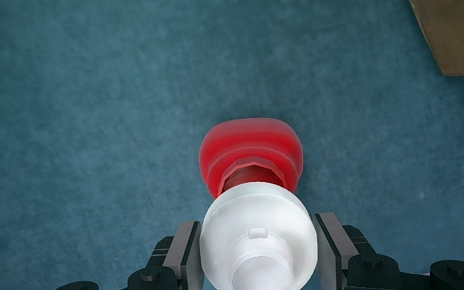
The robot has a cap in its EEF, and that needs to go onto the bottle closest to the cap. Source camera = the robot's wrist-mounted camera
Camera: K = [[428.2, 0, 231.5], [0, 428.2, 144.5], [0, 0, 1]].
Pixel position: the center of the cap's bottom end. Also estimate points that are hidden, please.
[257, 234]

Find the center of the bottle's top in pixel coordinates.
[253, 196]

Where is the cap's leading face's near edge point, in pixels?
[253, 181]

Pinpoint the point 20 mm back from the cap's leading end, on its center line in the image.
[259, 258]

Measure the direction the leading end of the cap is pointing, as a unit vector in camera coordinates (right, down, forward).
[0.02, -0.21, 0.98]

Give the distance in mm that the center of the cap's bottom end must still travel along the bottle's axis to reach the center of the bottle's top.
52.3 mm

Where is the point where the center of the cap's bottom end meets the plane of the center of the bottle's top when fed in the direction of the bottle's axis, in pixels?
[253, 191]

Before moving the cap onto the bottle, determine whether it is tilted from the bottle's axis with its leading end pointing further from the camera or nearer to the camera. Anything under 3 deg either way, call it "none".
none

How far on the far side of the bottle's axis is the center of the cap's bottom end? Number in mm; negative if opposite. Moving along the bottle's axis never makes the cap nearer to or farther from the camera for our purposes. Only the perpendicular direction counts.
-2.8

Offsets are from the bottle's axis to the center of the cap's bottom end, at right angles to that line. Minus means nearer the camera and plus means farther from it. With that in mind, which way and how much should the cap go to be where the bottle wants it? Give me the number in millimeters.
+2.8 mm
